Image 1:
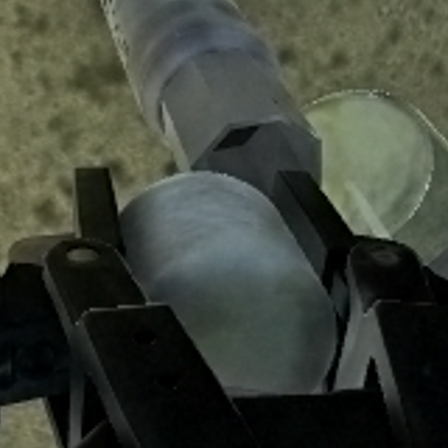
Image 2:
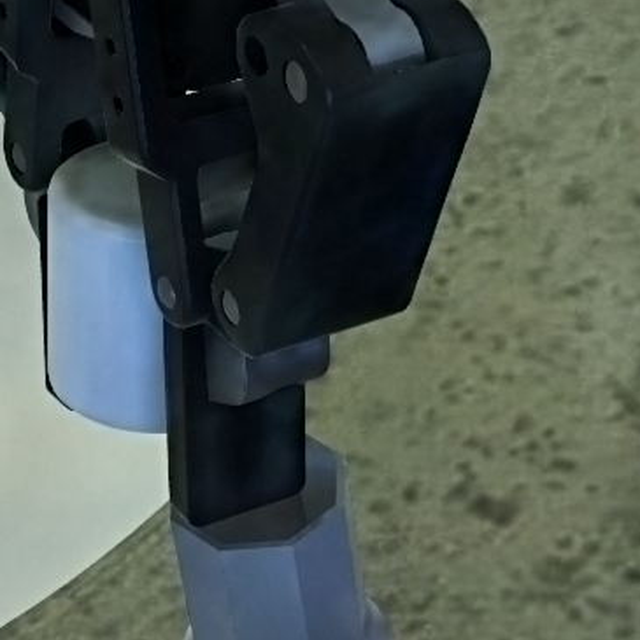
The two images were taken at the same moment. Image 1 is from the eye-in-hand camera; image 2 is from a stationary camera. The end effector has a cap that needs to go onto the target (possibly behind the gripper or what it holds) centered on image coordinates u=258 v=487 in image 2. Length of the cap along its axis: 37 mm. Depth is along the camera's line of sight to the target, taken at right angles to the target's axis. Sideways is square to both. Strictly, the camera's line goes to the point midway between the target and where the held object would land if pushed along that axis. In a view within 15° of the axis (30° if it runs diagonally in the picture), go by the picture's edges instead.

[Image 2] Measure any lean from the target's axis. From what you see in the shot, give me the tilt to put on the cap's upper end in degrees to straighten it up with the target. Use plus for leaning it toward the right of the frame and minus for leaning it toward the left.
-9°
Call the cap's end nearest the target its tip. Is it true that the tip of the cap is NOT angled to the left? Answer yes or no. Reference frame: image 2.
no
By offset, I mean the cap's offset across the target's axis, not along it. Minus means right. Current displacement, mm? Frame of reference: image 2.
13 mm
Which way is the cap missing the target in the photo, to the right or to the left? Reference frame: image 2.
It's missing it to the left.
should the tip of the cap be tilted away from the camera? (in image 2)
yes
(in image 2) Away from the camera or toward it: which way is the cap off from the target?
away
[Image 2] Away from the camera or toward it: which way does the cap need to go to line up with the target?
toward
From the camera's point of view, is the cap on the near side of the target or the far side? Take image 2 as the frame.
The far side.
